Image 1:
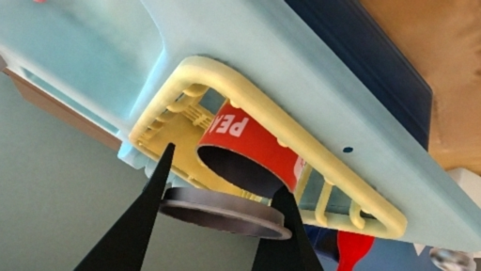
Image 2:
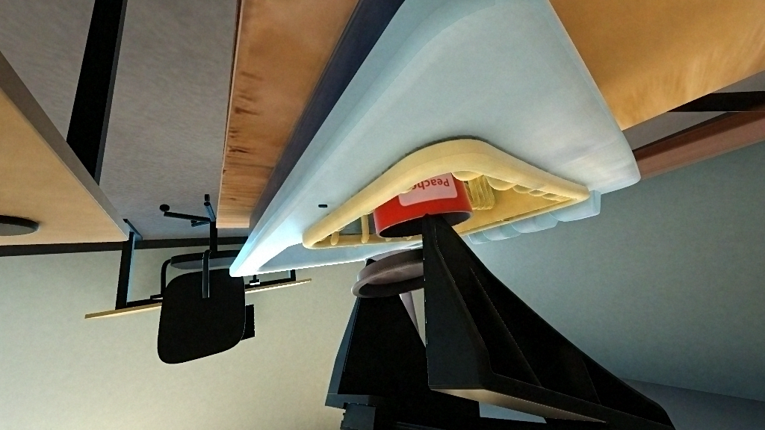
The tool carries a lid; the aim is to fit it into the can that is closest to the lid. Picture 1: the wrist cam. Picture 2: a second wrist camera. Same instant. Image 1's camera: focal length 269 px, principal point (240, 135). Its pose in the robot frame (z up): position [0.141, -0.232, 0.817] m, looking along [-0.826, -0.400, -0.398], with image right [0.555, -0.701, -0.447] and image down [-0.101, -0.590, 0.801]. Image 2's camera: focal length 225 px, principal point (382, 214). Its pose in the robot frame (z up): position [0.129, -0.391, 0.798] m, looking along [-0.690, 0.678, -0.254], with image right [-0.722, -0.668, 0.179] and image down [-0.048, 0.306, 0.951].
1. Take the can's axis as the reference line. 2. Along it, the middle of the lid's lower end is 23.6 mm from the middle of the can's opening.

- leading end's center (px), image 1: (224, 206)
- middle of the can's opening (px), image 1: (241, 174)
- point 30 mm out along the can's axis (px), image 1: (217, 222)
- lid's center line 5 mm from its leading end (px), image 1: (222, 216)
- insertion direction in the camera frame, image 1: [0.45, -0.80, 0.40]
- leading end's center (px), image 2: (404, 267)
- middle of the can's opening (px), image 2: (423, 226)
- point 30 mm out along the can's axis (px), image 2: (434, 273)
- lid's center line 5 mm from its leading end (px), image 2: (406, 276)
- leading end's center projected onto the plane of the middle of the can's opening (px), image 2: (397, 229)
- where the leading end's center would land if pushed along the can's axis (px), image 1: (246, 164)

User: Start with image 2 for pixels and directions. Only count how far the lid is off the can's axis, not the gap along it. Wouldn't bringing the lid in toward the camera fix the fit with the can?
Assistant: No

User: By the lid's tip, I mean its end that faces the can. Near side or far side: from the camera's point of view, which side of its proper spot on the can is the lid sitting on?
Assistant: Near side

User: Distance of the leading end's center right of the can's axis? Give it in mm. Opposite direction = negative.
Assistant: -17

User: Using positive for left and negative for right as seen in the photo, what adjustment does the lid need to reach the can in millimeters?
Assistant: -17 mm

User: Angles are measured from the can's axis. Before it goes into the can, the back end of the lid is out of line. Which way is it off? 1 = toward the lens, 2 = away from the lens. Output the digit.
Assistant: 1

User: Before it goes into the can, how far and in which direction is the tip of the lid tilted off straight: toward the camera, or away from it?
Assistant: 14° away from the camera

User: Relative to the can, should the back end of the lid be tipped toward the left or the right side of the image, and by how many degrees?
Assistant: Toward the left side, 4 degrees

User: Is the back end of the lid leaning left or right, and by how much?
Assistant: Right, 4°

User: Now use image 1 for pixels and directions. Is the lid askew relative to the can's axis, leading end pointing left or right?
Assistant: left

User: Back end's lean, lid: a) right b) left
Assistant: a
